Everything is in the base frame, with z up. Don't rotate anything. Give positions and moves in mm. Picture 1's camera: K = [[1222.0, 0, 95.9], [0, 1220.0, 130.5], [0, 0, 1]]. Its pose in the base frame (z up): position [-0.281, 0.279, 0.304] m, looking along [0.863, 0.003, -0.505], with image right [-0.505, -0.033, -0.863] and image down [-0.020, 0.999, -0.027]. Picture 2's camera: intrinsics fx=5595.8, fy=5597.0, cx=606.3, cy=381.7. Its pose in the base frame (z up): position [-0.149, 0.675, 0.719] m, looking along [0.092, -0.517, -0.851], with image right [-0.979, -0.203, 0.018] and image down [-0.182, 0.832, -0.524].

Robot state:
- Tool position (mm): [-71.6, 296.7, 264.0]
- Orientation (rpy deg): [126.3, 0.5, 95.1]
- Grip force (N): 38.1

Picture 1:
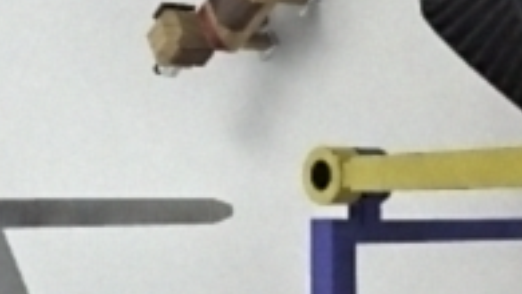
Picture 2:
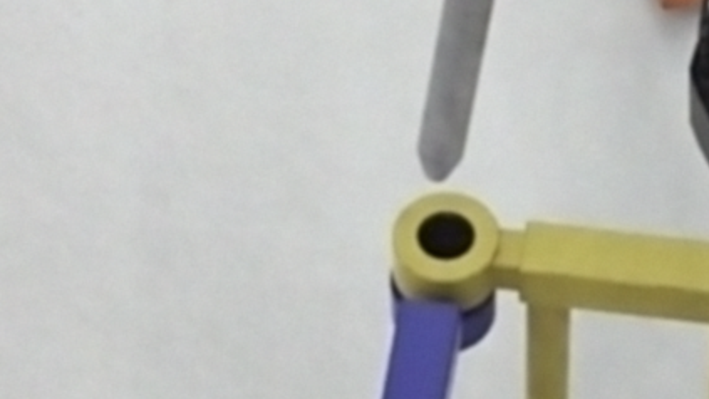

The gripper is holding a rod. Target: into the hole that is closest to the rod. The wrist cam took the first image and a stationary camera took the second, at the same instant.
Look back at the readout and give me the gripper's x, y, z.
[-71.6, 296.7, 264.0]
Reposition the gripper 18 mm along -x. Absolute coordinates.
[-89.6, 296.7, 264.0]
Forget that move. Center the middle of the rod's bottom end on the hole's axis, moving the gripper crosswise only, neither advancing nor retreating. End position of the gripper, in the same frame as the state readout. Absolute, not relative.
[-70.8, 288.5, 264.0]
